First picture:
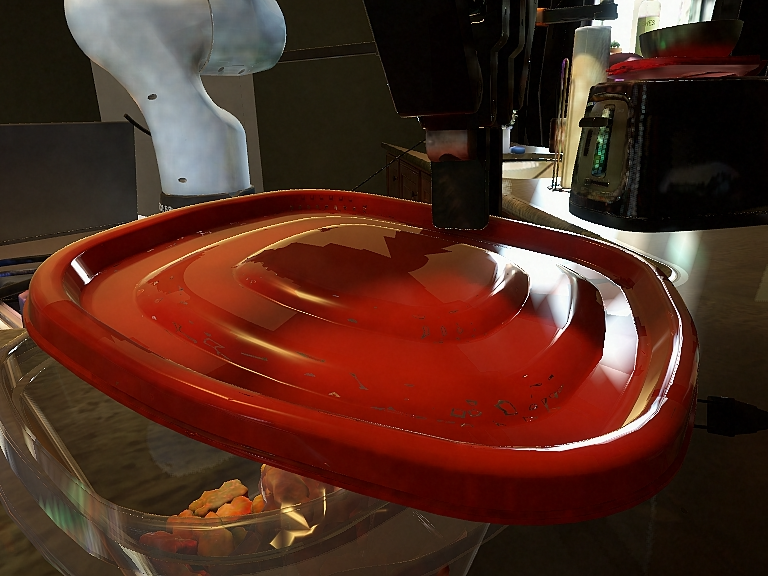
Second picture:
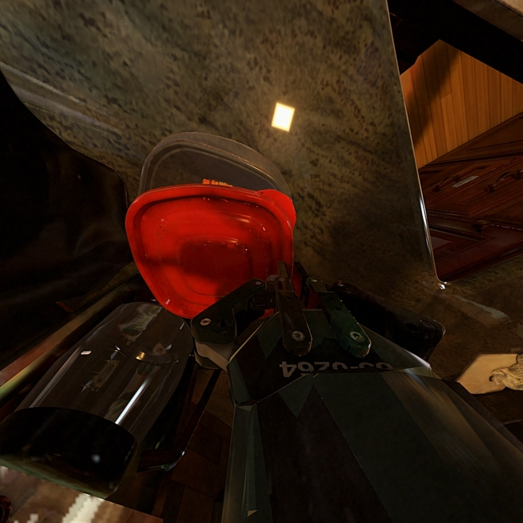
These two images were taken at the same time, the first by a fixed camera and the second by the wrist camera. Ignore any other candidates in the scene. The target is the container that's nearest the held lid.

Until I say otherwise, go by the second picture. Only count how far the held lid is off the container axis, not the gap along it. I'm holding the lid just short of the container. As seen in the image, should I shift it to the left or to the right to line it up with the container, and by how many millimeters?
To the left, 8.8 mm

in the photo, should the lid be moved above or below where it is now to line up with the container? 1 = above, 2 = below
1

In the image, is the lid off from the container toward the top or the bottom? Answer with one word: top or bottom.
bottom

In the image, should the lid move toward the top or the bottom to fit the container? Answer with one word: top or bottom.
top

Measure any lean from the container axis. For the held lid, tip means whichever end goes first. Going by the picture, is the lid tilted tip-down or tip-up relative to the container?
tip-up

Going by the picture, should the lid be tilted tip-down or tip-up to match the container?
tip-down

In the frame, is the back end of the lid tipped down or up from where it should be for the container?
down
